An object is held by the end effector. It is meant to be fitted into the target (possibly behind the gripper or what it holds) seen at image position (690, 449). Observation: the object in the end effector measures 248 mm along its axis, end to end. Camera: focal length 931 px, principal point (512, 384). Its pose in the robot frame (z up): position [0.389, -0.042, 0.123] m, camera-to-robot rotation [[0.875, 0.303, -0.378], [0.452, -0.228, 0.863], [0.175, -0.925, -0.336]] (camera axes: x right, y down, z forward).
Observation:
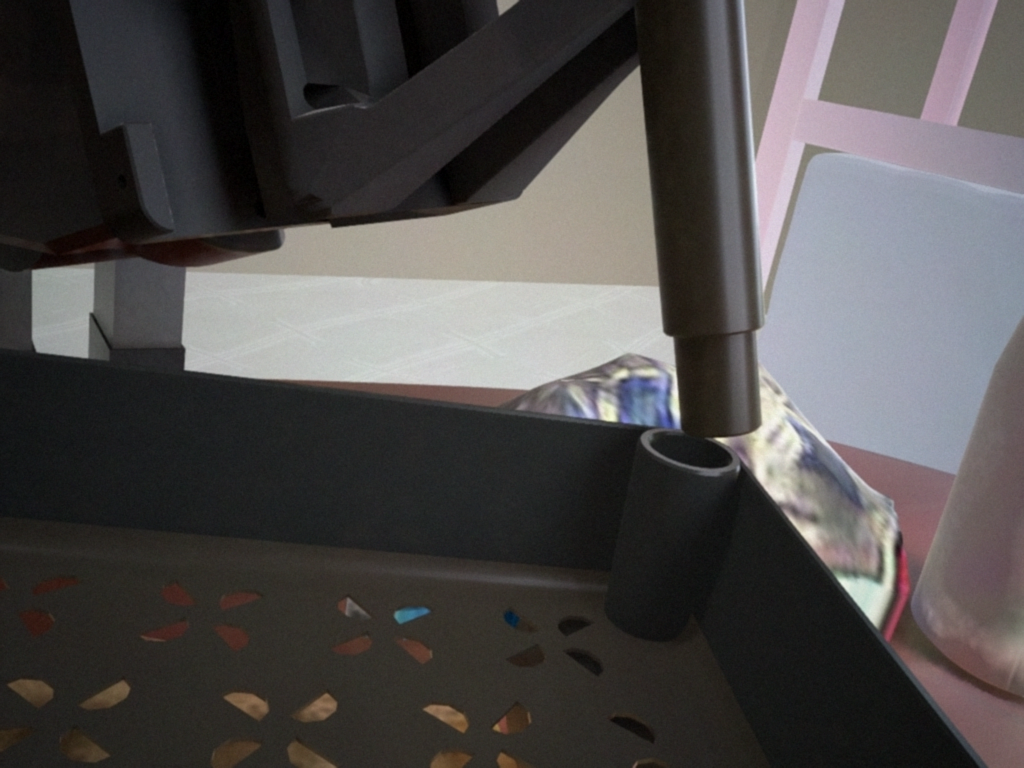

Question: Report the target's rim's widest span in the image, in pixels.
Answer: 83
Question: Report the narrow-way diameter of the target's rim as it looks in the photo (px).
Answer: 29
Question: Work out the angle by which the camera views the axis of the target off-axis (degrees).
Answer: 69
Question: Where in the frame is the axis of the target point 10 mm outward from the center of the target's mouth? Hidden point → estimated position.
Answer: (704, 395)
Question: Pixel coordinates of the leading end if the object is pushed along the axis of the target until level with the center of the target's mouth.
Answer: (714, 453)
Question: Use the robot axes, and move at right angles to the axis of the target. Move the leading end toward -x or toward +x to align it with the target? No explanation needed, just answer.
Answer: -x
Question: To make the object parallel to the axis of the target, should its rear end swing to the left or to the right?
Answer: Right
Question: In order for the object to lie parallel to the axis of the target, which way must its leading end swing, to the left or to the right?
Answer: Left
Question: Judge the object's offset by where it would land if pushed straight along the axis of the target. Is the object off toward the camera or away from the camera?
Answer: away from the camera
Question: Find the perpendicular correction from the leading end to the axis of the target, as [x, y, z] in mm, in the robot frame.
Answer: [-3.9, -2.0, 0.0]
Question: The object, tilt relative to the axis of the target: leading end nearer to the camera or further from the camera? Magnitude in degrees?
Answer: 5 deg nearer
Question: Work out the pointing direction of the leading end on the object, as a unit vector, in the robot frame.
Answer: [0.33, -0.02, -0.94]
